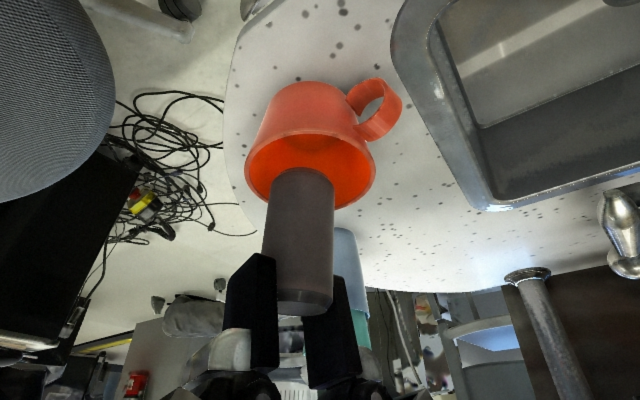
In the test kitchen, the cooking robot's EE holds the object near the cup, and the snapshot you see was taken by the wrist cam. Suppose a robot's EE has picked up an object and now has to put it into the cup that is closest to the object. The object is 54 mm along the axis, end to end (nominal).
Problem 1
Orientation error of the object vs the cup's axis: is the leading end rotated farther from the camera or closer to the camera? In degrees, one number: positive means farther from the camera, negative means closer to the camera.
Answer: -4
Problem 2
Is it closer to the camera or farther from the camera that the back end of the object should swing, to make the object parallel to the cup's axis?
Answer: Closer
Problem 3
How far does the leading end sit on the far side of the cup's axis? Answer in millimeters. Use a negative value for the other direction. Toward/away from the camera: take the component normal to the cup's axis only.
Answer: -0.5
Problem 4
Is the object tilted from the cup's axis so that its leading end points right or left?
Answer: Right
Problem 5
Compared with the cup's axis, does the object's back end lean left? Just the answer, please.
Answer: Yes
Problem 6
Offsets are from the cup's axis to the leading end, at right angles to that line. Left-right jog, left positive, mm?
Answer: -3.1 mm
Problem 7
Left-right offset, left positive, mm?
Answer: 3.1 mm
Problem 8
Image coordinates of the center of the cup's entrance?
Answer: [310, 179]
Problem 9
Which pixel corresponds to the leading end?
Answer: [303, 183]
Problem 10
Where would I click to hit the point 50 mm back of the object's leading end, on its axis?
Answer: [294, 298]
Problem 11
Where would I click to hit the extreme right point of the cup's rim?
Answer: [370, 180]
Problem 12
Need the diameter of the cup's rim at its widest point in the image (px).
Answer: 122 px
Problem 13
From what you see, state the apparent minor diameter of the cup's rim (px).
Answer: 77 px
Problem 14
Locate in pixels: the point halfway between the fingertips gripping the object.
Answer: [291, 273]
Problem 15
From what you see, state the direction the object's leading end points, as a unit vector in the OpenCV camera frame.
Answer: [0.04, -0.86, 0.52]
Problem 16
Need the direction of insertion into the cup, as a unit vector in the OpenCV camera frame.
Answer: [-0.01, -0.82, 0.57]
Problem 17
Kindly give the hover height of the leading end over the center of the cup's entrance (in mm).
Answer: 2.8 mm
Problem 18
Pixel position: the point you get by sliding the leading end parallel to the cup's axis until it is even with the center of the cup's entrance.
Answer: [303, 178]
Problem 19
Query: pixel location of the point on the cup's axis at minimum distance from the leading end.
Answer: [310, 183]
